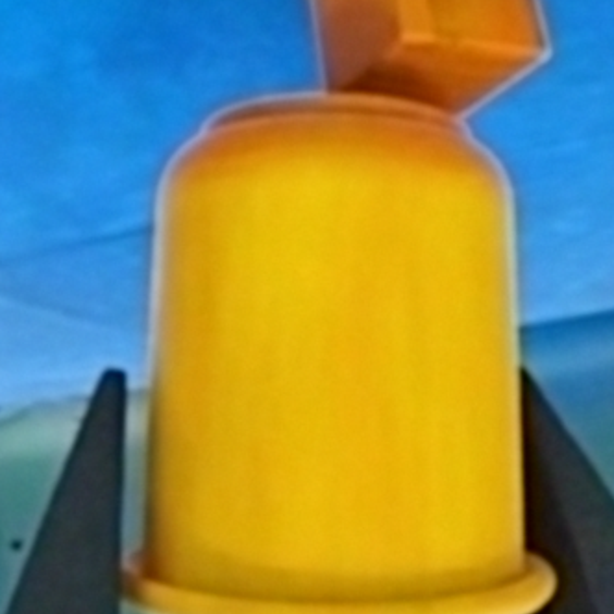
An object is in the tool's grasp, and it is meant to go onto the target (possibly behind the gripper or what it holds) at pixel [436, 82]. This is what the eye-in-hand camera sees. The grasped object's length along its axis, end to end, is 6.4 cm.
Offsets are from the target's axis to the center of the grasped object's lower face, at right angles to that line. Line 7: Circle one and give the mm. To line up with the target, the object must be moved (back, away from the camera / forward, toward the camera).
Back, away from the camera, 3.5 mm
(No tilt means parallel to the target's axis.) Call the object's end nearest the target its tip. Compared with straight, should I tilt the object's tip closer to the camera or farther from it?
Farther from the camera.
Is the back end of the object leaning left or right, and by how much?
Left, 9°
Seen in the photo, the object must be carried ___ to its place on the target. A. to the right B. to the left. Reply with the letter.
A
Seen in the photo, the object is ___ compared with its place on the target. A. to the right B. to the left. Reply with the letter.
B
